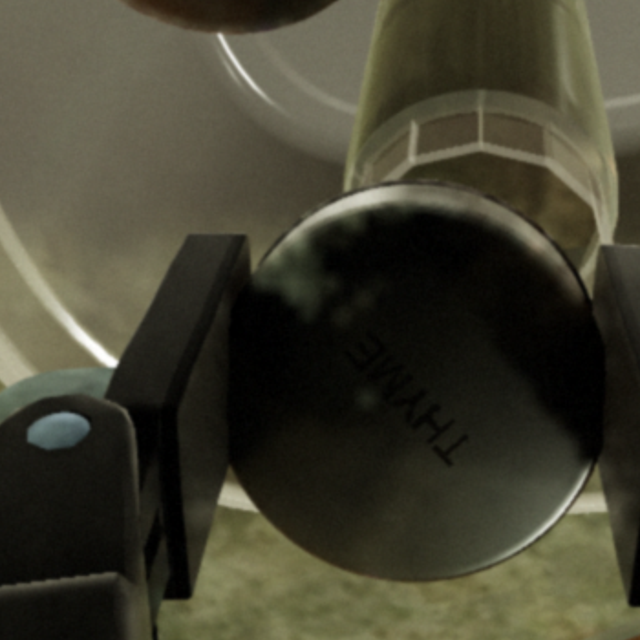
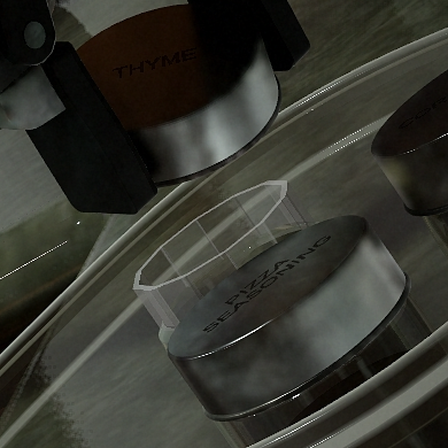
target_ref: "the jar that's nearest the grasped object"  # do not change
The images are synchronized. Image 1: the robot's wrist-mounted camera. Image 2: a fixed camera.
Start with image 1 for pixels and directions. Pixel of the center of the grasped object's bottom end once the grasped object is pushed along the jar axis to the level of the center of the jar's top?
[424, 252]
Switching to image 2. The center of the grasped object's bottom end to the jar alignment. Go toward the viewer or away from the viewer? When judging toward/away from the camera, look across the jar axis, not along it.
Toward
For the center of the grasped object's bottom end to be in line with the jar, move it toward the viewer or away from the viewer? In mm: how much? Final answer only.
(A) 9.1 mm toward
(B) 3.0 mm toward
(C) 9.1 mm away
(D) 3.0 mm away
B
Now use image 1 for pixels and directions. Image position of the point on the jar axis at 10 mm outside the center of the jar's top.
[478, 305]
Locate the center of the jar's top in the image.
[478, 260]
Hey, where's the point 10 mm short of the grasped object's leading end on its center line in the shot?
[411, 386]
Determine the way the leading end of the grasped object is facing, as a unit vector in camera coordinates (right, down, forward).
[0.04, -0.14, 0.99]
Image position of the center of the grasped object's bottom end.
[415, 360]
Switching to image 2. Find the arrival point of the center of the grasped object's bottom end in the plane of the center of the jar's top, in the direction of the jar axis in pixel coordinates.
[236, 211]
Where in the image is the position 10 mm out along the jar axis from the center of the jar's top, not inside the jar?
[182, 194]
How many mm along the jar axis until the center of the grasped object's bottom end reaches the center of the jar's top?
22.5 mm
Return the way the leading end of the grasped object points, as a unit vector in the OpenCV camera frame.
[0.30, 0.77, 0.56]
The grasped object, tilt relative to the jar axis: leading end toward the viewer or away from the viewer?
Away
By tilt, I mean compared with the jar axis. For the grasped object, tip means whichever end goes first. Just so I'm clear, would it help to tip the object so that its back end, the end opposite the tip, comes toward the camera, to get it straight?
No
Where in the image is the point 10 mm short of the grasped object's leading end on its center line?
[161, 81]
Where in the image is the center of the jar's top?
[210, 234]
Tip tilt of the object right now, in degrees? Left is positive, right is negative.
+12.5°
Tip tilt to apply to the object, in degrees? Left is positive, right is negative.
-12.5°
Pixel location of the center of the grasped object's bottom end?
[175, 121]
